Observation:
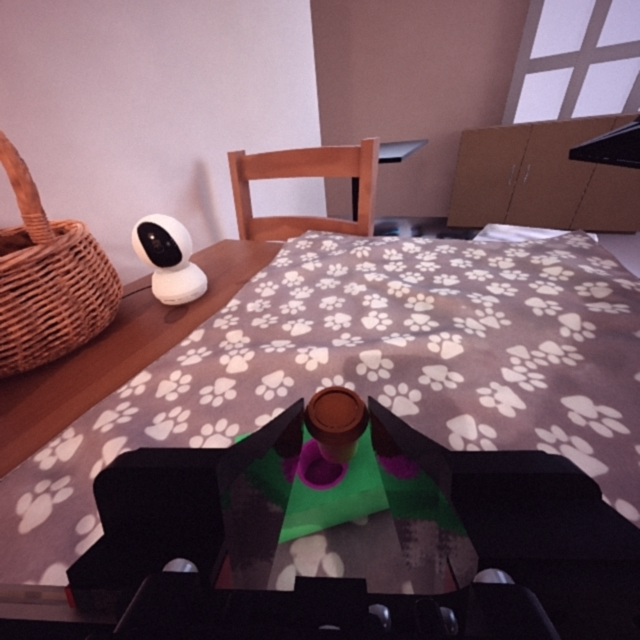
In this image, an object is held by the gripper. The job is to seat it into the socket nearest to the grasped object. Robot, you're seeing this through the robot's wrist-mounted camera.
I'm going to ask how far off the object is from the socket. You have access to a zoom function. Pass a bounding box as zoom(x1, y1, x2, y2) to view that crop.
zoom(280, 390, 400, 510)
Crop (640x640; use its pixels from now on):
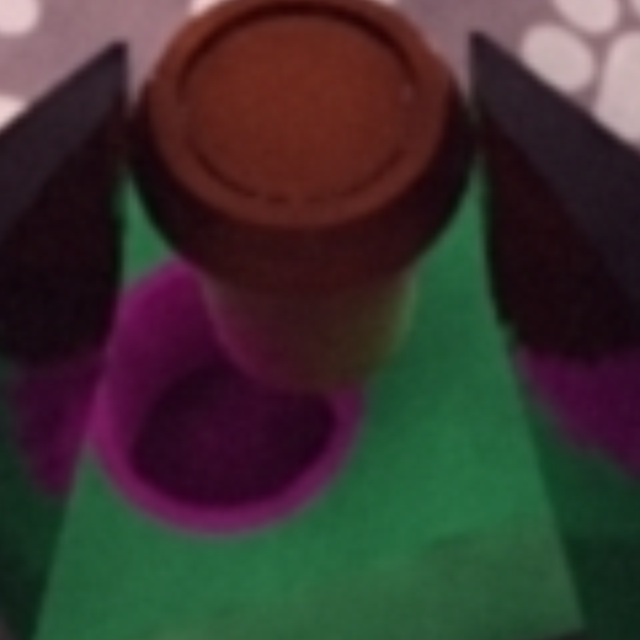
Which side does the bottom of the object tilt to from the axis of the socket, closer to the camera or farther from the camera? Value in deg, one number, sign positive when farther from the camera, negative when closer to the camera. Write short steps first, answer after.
Bottom at [311, 303]
30 mm back along its center line: [297, 109]
If it were straight, that would be at [291, 117]
The difference has a component of 7.0 px farther from the camera
At about 9.75 px/mm, that's 7.0 / 9.75 = 0.7 mm
Its rear end leans asin(0.7 / 30) = 1° that way, so its bottom points closer to the camera
Answer: -1
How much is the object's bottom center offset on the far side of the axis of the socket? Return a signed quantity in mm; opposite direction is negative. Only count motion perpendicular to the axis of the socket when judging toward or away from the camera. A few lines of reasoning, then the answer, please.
Bottom at [311, 303], socket at [222, 378]
Gap along the axis ≈ 7.9 mm
Pushed straight in, it lands at [315, 344]
Its miss has a component of 18.5 px farther from the camera
Scale that way ≈ 9.73 px/mm
Offset = 18.5 / 9.73 = 1.9 mm
Answer: +1.9
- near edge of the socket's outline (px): [237, 507]
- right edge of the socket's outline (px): [342, 359]
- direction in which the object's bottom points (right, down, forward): [0.08, 0.83, 0.55]
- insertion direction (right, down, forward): [0.10, 0.81, 0.57]
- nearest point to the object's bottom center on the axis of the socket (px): [215, 337]
